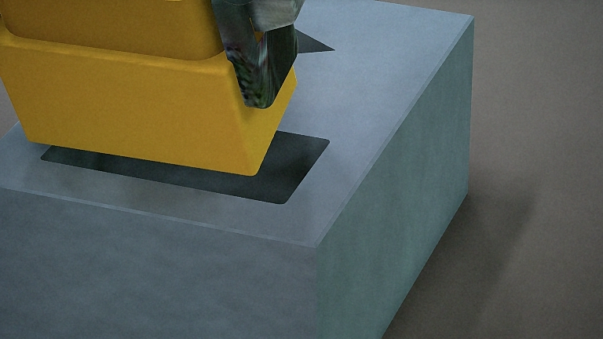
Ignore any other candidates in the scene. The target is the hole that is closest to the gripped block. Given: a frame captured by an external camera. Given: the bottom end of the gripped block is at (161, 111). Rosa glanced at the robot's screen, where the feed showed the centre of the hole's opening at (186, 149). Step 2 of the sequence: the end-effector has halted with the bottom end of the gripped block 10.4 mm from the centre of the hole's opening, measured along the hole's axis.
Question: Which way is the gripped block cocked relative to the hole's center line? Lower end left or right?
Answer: right
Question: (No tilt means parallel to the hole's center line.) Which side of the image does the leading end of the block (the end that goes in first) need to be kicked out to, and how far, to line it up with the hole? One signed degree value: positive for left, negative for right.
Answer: 11°
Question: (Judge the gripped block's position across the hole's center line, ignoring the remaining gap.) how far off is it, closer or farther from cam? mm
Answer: farther, 1 mm
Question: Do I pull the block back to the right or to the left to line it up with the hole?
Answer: right
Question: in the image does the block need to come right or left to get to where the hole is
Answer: right
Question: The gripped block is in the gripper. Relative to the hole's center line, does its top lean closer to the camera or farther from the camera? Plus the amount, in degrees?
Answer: closer, 19°
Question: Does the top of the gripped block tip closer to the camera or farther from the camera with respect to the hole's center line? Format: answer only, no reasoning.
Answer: closer
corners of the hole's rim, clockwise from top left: (96, 98), (331, 140), (284, 205), (38, 159)
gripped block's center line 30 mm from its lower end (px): (133, 27)
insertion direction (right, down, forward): [0.01, 0.87, 0.50]
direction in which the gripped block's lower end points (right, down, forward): [0.18, 0.64, 0.75]
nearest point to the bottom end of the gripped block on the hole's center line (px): (184, 112)
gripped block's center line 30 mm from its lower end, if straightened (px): (157, 1)
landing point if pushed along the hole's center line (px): (163, 148)
